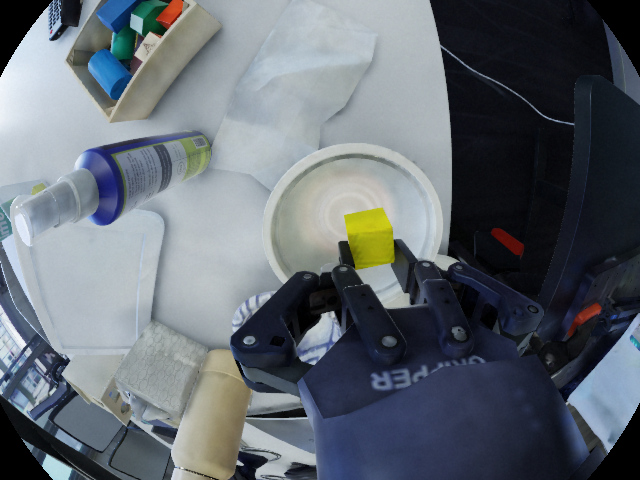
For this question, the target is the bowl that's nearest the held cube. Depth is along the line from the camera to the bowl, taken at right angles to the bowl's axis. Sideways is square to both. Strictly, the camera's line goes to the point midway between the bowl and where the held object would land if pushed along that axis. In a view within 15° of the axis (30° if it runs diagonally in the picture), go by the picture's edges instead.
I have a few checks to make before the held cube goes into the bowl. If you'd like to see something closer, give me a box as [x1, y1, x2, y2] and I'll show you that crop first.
[190, 60, 520, 390]
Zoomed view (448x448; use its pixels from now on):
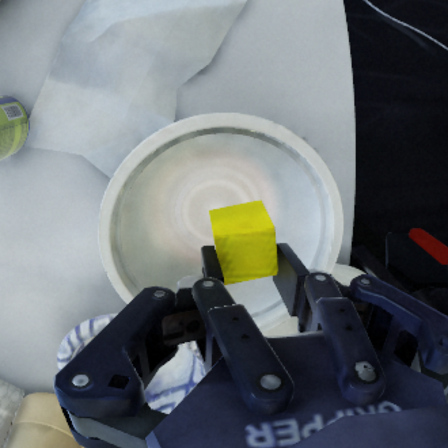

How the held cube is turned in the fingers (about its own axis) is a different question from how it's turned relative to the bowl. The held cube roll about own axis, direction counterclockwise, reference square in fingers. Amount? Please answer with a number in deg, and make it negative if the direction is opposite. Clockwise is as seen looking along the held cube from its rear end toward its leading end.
11

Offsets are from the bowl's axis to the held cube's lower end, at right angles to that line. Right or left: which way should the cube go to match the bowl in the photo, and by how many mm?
Left, 10 mm

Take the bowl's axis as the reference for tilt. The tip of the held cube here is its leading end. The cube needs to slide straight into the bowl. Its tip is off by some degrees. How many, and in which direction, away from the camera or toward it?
7 degrees, toward the camera.

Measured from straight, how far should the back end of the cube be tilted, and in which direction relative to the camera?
7°, toward the camera

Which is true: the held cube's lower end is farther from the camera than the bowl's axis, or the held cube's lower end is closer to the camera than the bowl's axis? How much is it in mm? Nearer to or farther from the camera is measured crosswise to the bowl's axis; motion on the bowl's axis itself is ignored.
13 mm closer

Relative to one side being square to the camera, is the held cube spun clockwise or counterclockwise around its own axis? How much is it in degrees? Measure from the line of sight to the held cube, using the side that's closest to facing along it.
7° clockwise

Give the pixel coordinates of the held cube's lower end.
(238, 227)

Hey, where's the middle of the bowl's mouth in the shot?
(225, 243)

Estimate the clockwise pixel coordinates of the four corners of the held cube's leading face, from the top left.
(208, 209), (261, 199), (266, 243), (217, 253)

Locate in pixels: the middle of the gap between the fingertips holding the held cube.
(243, 261)

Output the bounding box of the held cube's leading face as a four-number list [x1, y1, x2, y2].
[208, 199, 266, 253]

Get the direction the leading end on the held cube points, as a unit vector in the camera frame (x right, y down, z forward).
[0.00, -0.55, 0.84]

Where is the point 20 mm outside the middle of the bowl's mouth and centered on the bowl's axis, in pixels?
(229, 259)

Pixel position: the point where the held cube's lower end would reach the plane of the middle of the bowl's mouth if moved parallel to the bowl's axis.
(235, 218)

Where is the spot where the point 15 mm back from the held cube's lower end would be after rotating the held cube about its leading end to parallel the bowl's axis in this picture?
(243, 239)
